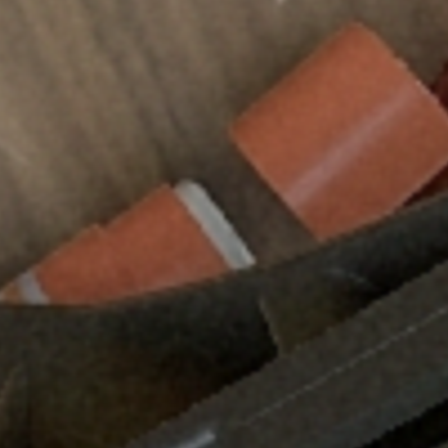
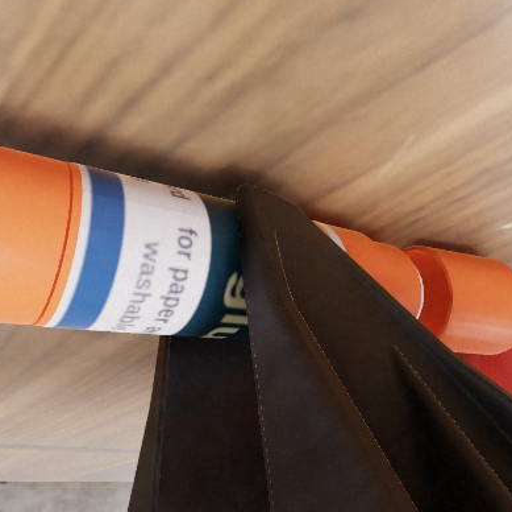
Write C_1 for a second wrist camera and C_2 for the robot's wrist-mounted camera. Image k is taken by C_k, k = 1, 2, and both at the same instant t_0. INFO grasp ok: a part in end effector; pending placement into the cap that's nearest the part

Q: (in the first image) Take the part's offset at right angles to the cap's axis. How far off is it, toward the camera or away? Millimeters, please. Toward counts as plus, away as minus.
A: +2.6 mm

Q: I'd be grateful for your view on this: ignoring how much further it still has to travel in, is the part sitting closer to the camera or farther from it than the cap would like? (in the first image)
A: closer

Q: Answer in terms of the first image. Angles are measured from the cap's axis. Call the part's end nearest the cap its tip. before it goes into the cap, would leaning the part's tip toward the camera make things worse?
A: no

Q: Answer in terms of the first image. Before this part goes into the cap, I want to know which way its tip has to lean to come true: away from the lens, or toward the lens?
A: Toward the lens

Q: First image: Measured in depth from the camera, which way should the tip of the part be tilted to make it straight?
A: Toward the camera

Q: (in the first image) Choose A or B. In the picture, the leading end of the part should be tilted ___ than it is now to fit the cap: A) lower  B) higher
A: B

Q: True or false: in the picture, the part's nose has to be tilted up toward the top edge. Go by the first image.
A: True

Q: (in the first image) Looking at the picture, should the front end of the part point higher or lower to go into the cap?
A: higher

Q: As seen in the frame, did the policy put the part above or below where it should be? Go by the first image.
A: Above

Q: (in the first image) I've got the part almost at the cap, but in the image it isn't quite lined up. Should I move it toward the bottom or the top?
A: bottom

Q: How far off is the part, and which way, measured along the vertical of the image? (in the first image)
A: 0.7 mm toward the top
